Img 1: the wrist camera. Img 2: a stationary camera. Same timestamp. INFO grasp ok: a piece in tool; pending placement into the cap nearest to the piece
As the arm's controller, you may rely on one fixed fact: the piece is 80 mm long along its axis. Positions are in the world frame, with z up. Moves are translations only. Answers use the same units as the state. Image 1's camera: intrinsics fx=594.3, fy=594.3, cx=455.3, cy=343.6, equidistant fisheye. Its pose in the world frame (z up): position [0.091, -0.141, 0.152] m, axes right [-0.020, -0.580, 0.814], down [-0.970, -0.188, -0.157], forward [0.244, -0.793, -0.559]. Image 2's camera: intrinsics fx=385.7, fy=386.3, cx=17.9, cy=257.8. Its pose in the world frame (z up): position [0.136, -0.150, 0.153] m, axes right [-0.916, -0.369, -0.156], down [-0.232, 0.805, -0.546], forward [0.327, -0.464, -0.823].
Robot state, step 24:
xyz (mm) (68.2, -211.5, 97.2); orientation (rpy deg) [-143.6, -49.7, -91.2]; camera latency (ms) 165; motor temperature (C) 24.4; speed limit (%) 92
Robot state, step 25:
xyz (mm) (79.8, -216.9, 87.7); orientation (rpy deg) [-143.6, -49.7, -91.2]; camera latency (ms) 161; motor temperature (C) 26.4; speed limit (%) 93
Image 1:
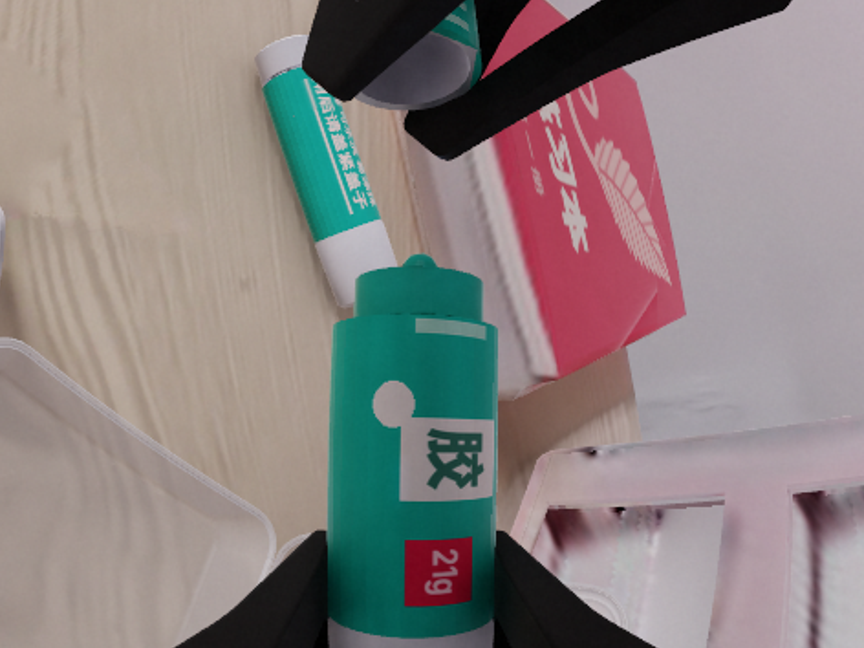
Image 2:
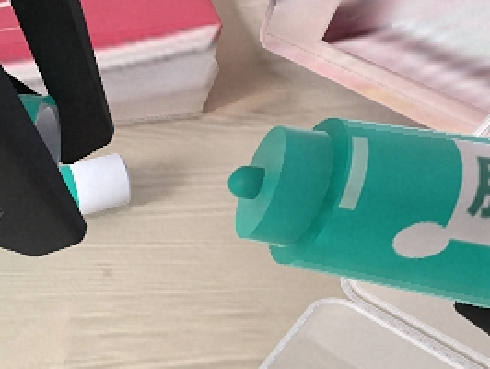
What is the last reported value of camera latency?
161 ms

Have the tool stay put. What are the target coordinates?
(79.8, -216.9, 87.7)

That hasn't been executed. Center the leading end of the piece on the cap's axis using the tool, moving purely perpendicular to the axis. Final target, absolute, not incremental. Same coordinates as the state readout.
(79.7, -215.0, 89.2)

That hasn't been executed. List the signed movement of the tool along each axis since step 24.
(11.6, -5.4, -9.5)
